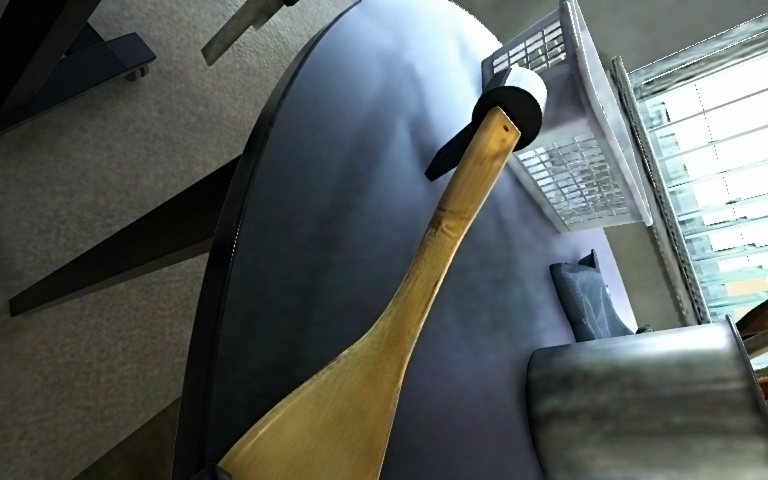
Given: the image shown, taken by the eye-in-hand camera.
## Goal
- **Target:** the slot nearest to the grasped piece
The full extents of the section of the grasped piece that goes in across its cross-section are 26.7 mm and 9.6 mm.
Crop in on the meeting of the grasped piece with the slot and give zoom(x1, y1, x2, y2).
zoom(410, 60, 560, 210)
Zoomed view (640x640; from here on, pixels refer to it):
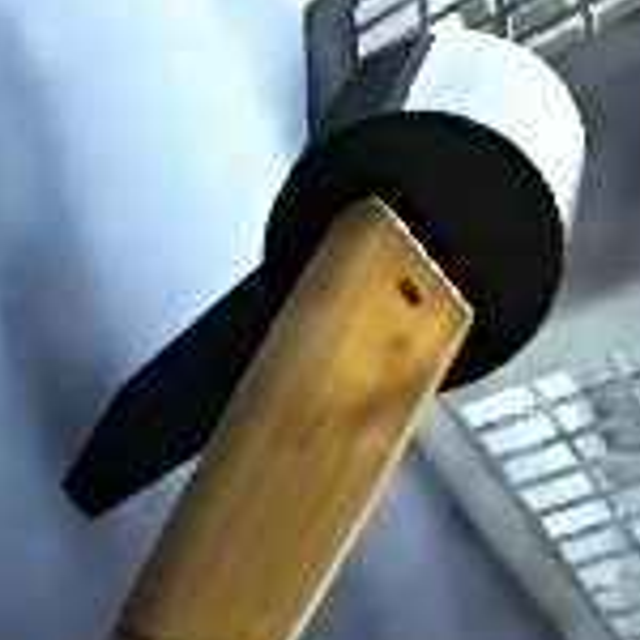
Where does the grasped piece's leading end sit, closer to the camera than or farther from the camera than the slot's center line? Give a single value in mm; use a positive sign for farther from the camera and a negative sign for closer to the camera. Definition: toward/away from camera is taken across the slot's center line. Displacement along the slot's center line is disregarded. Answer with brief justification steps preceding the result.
Leading end at [407, 263], slot at [408, 260]
Gap along the axis ≈ 1.1 mm
Pushed straight in, it lands at [408, 260]
Its miss has a component of 0.3 px farther from the camera
Scale that way ≈ 6.3 px/mm
Offset = 0.3 / 6.3 = 0.0 mm
Answer: 0.0
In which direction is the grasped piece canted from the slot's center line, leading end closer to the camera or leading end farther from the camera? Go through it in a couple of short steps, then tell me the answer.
Leading end at [407, 263]
50 mm back along its center line: [316, 438]
If it were straight, that would be at [357, 395]
The difference has a component of 56.9 px farther from the camera
At about 6.73 px/mm, that's 56.9 / 6.73 = 8.5 mm
Its rear end leans asin(8.5 / 50) = 10° that way, so its leading end points closer to the camera
Answer: closer
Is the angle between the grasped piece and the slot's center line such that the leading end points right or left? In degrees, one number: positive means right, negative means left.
4
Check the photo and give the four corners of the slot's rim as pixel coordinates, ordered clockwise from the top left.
[325, 213], [381, 170], [491, 307], [434, 347]
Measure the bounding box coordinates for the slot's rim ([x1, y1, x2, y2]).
[325, 170, 491, 347]
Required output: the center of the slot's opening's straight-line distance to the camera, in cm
31.0 cm
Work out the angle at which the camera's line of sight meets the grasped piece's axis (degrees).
31
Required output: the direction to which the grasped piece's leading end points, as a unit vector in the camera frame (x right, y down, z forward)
[0.43, -0.66, 0.62]
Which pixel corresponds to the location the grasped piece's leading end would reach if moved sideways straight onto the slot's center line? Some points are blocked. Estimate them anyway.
[407, 263]
